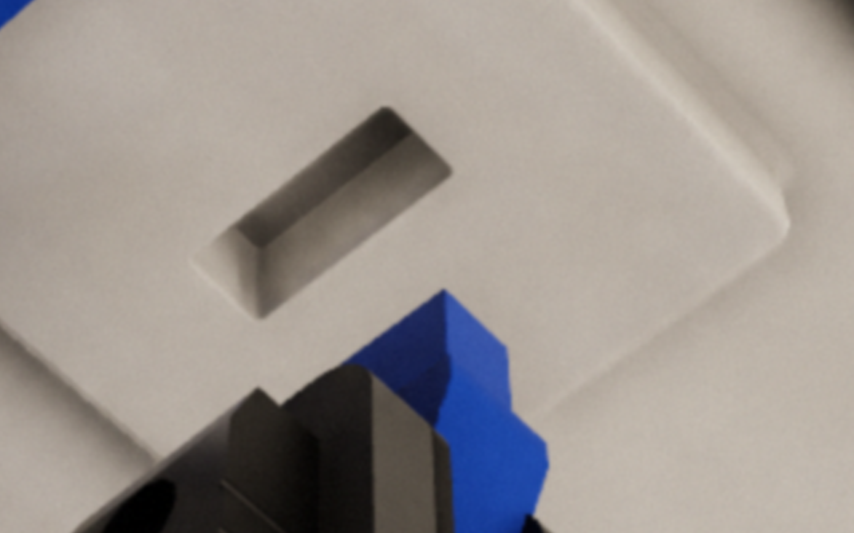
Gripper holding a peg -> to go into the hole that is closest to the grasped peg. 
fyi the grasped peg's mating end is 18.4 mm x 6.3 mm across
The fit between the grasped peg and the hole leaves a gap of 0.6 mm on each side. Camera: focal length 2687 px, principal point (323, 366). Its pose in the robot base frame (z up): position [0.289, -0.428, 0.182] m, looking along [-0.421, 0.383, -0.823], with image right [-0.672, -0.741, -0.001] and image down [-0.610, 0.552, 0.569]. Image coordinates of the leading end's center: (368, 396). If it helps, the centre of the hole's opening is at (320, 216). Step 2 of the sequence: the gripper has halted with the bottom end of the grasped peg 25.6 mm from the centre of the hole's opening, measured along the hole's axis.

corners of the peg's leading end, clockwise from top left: (232, 442), (444, 288), (508, 348), (296, 498)
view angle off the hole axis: 31 degrees
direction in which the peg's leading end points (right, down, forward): [0.01, -0.58, 0.81]
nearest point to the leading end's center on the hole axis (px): (319, 421)
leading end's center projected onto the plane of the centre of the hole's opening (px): (363, 193)

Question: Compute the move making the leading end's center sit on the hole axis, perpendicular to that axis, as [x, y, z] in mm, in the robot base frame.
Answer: [0.6, 3.7, 0.0]

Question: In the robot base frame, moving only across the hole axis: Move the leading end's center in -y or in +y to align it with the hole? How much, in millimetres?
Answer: +y, 4 mm

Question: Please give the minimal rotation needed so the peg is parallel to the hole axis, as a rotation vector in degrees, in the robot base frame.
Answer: [1, 0, 0]

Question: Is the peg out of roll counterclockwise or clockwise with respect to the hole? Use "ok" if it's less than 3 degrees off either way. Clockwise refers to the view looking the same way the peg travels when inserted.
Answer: ok

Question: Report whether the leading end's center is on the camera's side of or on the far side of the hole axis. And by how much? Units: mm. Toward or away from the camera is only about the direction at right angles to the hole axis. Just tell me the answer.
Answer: camera's side, 2 mm

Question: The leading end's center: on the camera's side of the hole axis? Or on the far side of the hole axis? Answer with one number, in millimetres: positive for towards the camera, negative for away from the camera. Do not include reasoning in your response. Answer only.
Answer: +2

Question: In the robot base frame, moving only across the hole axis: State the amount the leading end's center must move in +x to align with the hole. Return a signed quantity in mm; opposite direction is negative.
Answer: +1

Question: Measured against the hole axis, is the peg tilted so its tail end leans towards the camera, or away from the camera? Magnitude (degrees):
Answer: away, 1 degree
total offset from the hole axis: 4 mm
